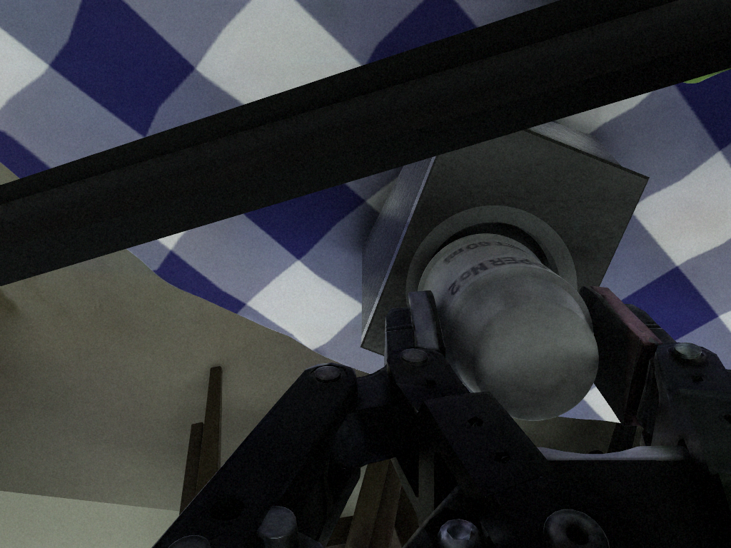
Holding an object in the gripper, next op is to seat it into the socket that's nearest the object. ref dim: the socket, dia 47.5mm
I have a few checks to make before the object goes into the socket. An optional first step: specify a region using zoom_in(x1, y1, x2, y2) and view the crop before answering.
zoom_in(310, 170, 620, 480)
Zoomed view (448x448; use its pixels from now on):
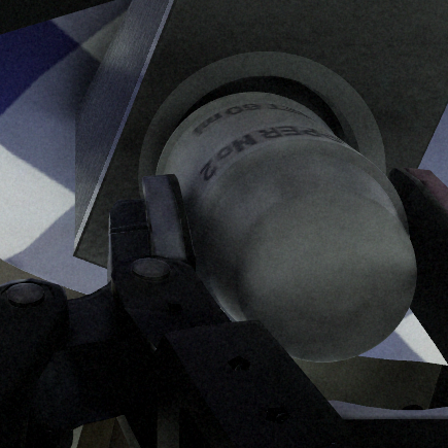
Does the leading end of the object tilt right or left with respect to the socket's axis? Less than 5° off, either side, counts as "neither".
neither
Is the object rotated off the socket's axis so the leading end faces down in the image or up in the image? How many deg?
up, 0.4°
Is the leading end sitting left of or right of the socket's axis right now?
left
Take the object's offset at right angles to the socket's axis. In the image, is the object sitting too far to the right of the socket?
No
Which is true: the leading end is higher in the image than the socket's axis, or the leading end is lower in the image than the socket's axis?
lower
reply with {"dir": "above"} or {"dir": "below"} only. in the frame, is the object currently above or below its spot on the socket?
{"dir": "below"}
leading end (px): (250, 187)
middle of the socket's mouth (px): (261, 175)
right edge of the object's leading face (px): (346, 187)
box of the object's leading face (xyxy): [154, 91, 346, 279]
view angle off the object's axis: 15.8°
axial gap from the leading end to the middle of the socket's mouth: 1.2 mm
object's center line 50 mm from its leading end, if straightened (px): (298, 244)
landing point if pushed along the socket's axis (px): (249, 186)
